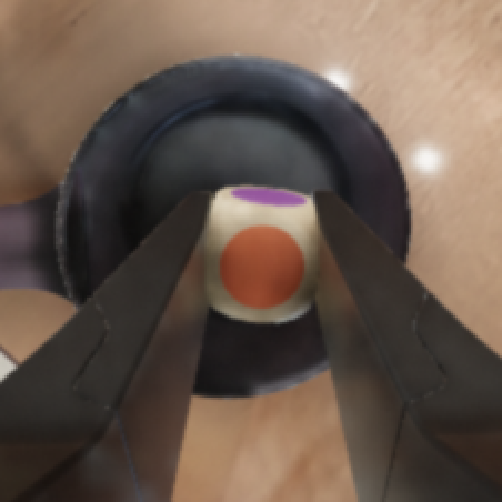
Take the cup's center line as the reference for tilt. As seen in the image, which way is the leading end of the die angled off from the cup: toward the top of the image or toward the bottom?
top
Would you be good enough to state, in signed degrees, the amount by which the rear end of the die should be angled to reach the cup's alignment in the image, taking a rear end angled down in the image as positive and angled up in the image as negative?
-4°
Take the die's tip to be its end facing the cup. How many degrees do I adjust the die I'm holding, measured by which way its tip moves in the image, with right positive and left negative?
-3°
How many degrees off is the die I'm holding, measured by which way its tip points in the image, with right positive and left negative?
3°
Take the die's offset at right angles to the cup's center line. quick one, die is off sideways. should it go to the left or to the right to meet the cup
to the left
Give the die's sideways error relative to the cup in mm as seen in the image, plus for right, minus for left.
+4.9 mm
